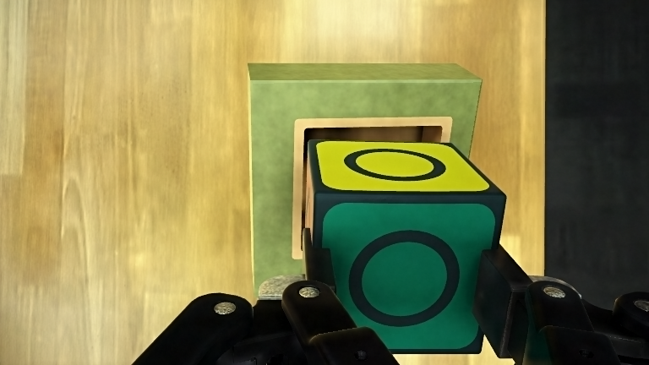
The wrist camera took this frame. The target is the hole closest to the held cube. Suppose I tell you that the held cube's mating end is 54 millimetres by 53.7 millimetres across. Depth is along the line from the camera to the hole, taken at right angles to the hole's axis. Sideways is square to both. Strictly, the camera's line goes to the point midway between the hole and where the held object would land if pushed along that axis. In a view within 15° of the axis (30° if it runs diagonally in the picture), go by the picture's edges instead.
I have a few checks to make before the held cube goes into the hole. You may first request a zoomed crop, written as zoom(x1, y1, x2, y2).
zoom(240, 5, 600, 365)
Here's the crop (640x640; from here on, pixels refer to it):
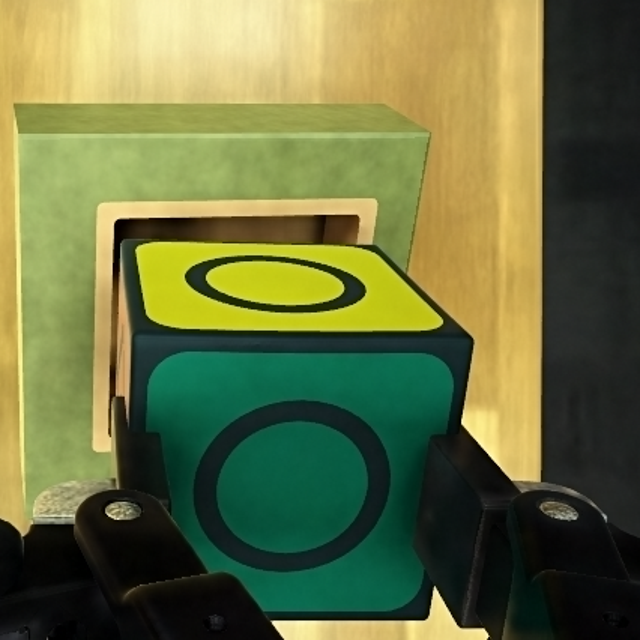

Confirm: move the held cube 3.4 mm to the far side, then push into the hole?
No. Tilt the held cube's back end 3° right and 8° to the far side, pivoting on its leading end. Then make that move, and guide it straight in.

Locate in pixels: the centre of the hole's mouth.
(230, 330)

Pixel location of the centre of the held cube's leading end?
(241, 360)

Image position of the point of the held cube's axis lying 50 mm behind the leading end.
(286, 474)

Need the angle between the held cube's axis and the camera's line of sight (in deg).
24°

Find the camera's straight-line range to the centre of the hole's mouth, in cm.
22.5 cm

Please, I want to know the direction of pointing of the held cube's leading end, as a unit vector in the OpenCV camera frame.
[-0.06, -0.34, 0.94]

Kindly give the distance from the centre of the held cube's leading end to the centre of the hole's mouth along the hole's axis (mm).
19.2 mm

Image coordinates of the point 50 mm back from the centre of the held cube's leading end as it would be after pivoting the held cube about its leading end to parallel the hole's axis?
(316, 500)

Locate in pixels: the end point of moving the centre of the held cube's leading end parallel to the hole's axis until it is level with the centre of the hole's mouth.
(221, 321)

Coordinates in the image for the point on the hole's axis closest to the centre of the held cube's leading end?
(252, 369)
